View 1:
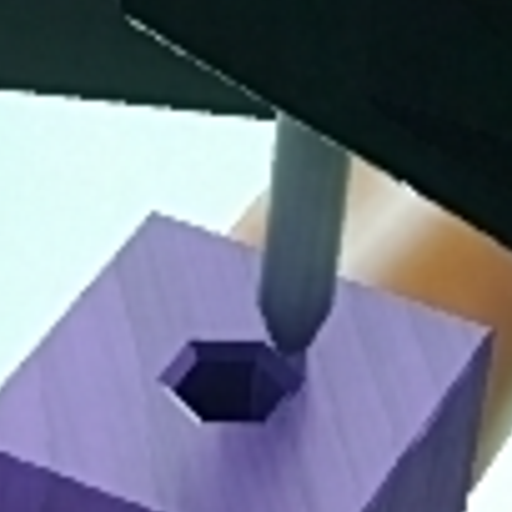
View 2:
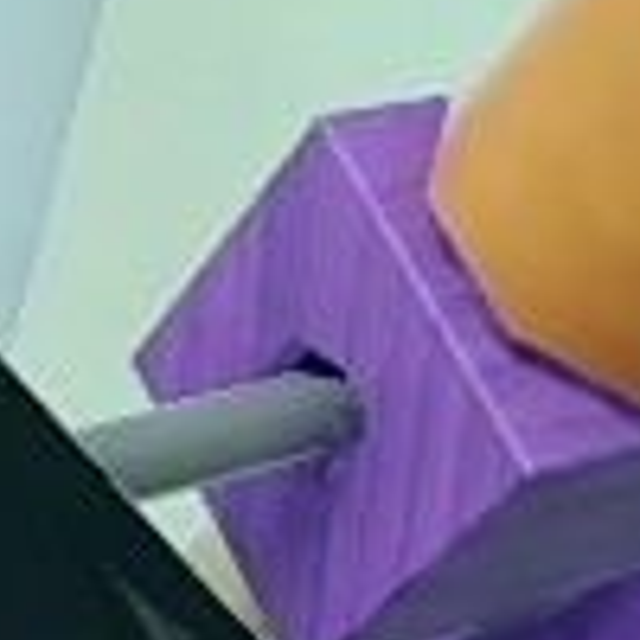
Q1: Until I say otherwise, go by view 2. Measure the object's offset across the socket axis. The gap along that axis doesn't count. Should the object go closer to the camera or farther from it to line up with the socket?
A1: Farther
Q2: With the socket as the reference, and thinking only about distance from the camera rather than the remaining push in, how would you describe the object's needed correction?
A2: Further from the camera
